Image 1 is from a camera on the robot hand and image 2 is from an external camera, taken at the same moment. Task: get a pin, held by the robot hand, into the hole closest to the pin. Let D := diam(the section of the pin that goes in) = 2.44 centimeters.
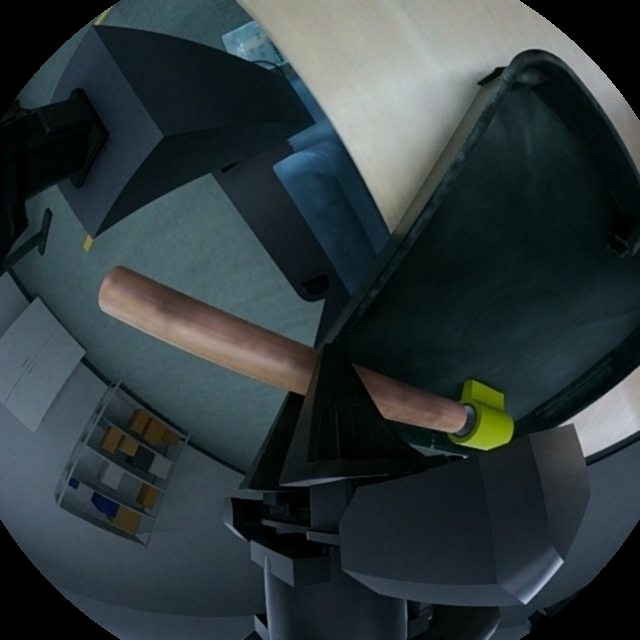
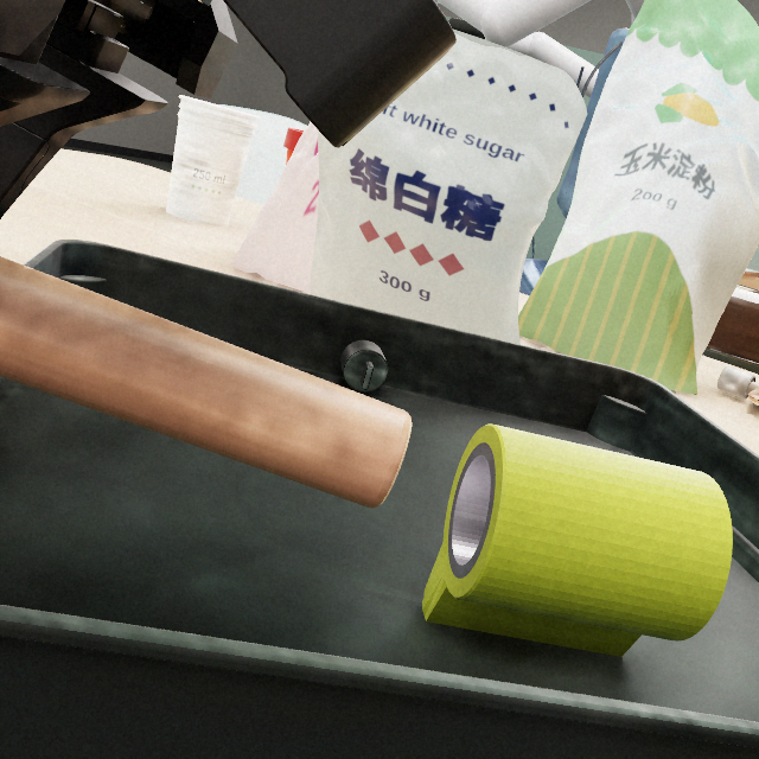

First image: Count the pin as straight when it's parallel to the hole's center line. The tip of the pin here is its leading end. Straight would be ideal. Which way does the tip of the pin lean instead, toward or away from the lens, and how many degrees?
Away from the lens, 8°

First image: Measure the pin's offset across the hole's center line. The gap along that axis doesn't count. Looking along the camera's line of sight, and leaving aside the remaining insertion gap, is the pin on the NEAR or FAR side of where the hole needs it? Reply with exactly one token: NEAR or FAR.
NEAR

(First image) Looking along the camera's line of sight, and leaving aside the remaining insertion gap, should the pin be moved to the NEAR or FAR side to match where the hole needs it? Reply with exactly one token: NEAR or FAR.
FAR

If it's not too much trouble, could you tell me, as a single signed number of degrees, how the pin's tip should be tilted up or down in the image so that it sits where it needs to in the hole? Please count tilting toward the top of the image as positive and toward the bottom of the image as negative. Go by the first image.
-2°
